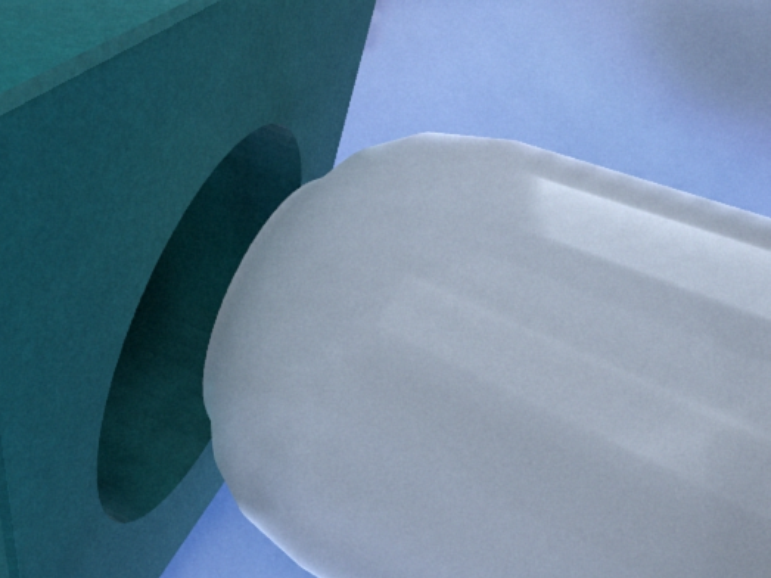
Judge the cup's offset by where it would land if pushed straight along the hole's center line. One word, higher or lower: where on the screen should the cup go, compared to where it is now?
lower
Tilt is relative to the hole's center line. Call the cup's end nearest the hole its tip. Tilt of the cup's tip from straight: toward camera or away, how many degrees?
Away, 7°
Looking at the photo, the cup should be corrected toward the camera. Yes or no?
No
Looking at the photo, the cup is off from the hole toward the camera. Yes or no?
Yes
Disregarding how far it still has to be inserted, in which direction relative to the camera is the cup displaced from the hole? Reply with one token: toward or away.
toward
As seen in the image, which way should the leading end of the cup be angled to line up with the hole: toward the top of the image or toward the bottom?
bottom
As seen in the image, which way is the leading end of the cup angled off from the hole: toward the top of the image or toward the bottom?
top
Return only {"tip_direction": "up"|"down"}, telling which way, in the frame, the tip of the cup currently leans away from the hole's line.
{"tip_direction": "up"}
